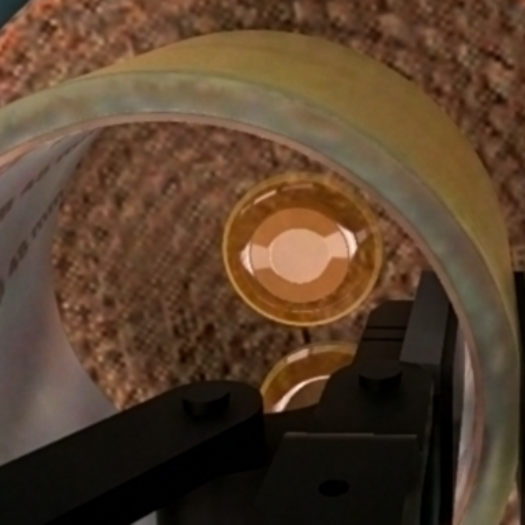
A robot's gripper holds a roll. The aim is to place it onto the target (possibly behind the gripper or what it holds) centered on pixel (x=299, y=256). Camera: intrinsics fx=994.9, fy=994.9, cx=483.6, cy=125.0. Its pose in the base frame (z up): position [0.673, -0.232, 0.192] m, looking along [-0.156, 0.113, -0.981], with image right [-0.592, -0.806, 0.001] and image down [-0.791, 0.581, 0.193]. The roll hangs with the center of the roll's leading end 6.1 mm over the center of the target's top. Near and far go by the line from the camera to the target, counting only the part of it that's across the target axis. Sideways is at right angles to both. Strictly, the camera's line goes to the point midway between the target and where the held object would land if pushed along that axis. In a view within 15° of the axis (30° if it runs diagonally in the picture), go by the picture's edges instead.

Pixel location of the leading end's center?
(265, 275)

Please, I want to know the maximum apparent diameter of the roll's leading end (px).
496

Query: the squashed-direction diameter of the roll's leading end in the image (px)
463

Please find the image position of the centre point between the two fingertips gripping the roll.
(488, 347)

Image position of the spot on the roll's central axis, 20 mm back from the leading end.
(238, 317)

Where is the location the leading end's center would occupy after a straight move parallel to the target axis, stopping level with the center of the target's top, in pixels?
(272, 264)

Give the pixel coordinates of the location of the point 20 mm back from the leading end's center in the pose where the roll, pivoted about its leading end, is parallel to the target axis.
(238, 317)

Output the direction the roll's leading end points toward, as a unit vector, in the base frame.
[0.00, 0.00, -1.00]

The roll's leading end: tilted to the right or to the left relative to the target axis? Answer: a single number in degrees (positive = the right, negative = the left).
0

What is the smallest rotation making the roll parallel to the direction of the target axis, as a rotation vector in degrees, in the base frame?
[0, 0, 0]

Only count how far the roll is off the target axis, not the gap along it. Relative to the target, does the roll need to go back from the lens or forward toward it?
Forward toward the lens, 4.1 mm.

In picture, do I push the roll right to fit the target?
Yes

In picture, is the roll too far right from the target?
No

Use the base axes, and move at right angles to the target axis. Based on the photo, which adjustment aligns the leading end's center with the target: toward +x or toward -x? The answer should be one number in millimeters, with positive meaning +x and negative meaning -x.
-1.7
